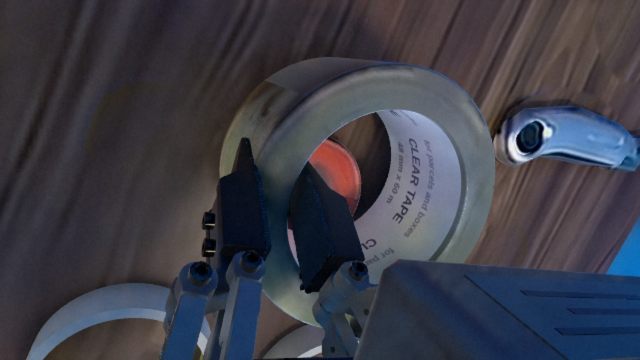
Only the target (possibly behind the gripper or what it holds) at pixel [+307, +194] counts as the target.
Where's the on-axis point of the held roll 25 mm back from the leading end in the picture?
(344, 180)
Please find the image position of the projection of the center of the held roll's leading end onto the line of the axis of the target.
(308, 196)
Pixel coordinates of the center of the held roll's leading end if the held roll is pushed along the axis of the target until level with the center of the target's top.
(324, 165)
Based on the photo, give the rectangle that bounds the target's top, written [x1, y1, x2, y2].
[246, 134, 360, 249]
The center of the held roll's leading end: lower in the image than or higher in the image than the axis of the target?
Higher
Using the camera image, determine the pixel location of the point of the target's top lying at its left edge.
(246, 202)
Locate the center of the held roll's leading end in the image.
(326, 166)
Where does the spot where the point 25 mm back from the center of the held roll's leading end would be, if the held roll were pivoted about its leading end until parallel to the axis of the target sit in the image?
(344, 179)
